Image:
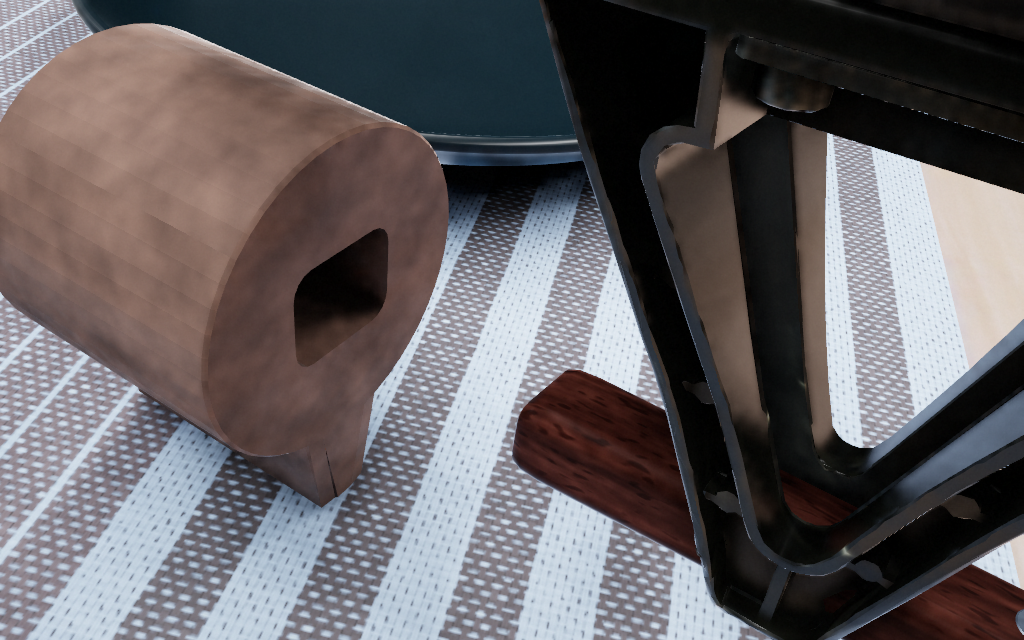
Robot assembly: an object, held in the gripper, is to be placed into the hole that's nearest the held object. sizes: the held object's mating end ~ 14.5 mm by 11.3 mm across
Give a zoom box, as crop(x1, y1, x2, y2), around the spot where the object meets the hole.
crop(130, 60, 660, 590)
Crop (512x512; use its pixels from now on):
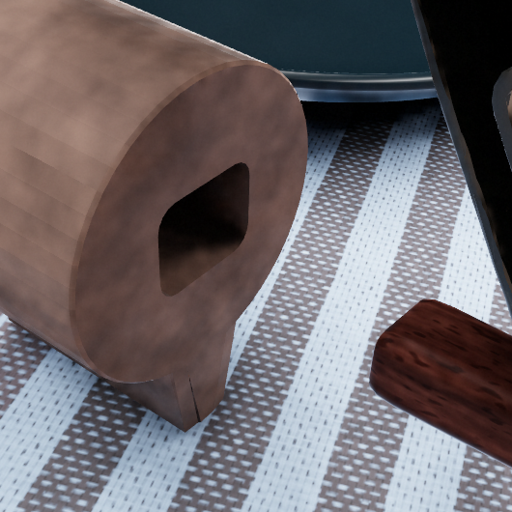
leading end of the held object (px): (393,340)
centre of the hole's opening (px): (206,229)
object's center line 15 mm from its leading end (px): (489,389)
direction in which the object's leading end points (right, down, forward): [-0.83, -0.40, 0.40]
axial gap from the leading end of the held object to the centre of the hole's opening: 33.3 mm
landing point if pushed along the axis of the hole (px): (209,242)
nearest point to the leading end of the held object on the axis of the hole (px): (393,327)
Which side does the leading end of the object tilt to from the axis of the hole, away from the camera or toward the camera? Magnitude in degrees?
away, 1°
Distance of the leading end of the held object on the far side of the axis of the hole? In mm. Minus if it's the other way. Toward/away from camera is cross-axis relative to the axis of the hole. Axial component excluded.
2.6
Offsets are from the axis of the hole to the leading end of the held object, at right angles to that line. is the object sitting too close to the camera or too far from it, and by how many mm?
too far from the camera, 2.6 mm
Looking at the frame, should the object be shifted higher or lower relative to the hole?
Higher
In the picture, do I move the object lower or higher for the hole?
Move it higher in the picture.
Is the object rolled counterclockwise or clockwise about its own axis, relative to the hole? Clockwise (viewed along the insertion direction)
clockwise
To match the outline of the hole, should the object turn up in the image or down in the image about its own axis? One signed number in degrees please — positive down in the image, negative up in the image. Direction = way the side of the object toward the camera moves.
7
